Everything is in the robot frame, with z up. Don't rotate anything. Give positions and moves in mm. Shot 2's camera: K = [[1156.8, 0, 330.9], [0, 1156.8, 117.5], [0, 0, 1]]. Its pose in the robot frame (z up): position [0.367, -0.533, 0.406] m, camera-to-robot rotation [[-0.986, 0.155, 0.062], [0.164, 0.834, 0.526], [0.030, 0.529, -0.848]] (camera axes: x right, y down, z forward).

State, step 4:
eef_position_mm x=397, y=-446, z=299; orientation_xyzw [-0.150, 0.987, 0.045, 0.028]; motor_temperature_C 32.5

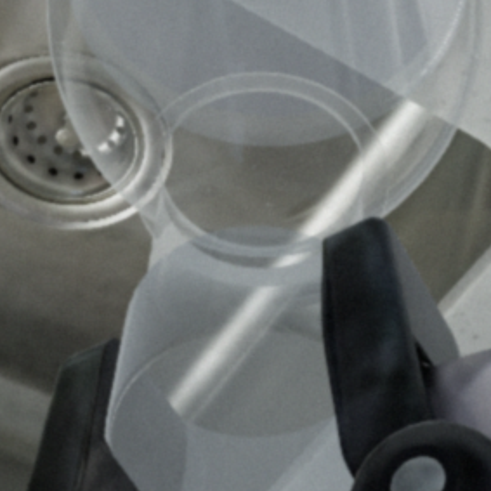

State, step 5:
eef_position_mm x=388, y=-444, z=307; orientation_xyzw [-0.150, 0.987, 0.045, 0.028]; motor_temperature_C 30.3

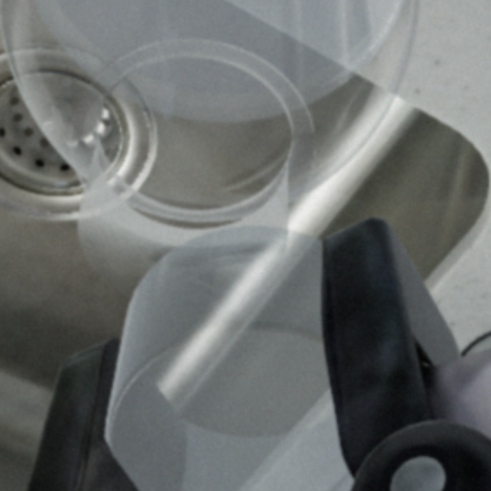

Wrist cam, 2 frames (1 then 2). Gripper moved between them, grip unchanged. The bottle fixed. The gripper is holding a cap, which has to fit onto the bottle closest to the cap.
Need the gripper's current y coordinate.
-444
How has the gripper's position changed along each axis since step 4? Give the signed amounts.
x=-9, y=2, z=8
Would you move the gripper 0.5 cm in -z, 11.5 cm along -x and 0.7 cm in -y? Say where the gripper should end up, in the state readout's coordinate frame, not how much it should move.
x=273, y=-451, z=302
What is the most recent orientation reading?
[-0.150, 0.987, 0.045, 0.028]
